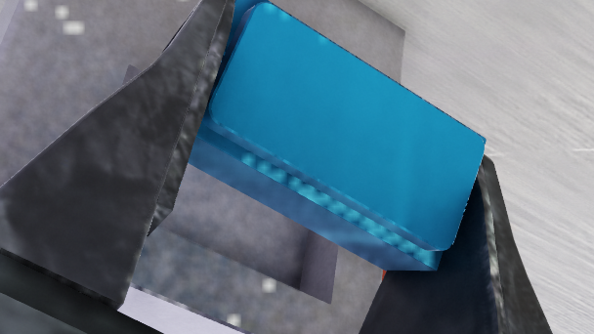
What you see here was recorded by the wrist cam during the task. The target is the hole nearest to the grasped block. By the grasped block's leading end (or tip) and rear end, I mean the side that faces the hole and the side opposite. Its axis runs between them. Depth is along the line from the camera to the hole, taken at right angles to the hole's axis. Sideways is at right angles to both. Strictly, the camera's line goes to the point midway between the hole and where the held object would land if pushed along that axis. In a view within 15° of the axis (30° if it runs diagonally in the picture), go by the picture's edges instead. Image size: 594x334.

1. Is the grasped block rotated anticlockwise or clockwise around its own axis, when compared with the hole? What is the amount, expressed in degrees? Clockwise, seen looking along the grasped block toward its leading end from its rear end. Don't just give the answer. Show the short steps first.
Across its leading end, its midline runs from (273, 210) to (326, 83)
Matched to the hole, that would run from (278, 212) to (321, 81)
So it's rolled about 4° clockwise
Final answer: 4° clockwise
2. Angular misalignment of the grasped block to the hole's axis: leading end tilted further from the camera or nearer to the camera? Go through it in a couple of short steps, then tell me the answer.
If it were straight, the grasped block would be seen about 45° from end-on
It's seen about 29° from end-on
Its rear end leans 45 - 29 = 16° nearer to the camera, so its leading end points further from the camera
Final answer: Further
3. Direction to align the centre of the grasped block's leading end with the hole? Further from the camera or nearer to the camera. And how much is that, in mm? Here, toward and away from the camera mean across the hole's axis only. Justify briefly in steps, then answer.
Leading end at (300, 145), hole at (232, 186)
Gap along the axis ≈ 24.9 mm
Pushed straight in, it lands at (237, 181)
Its miss has a component of 7.5 px further from the camera
Scale that way ≈ 3.21 px/mm
Offset = 7.5 / 3.21 = 2.3 mm
Final answer: 2.3 mm nearer
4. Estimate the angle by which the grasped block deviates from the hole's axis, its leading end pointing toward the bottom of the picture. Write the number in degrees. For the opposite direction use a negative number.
-7
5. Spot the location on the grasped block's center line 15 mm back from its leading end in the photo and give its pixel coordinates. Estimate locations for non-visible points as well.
(334, 135)
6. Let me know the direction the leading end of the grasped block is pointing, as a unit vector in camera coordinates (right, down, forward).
[-0.41, 0.15, 0.90]
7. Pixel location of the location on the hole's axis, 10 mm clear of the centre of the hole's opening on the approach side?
(256, 173)
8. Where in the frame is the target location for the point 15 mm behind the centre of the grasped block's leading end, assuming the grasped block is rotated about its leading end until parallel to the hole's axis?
(345, 120)
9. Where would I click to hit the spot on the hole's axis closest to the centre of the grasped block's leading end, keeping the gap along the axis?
(295, 151)
